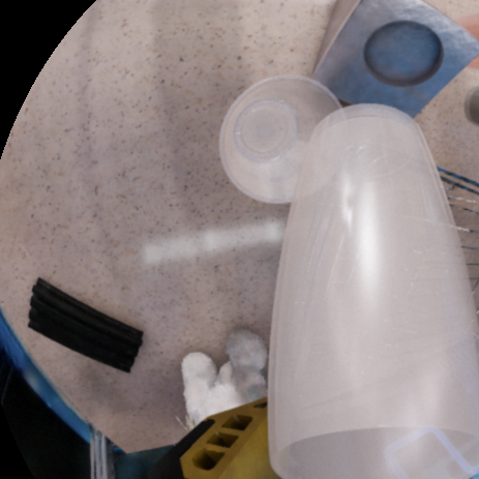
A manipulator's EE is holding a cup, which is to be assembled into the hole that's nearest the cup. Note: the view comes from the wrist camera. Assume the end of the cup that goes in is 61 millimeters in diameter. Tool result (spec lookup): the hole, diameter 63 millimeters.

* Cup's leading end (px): (367, 146)
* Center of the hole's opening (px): (403, 55)
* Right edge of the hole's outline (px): (443, 53)
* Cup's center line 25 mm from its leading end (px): (368, 183)
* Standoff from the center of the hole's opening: 108.5 mm
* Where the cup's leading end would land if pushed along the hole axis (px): (365, 61)
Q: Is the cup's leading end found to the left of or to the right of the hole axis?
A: Left
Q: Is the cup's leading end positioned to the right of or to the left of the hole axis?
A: Left
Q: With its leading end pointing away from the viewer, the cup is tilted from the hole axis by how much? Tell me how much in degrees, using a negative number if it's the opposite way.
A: -4
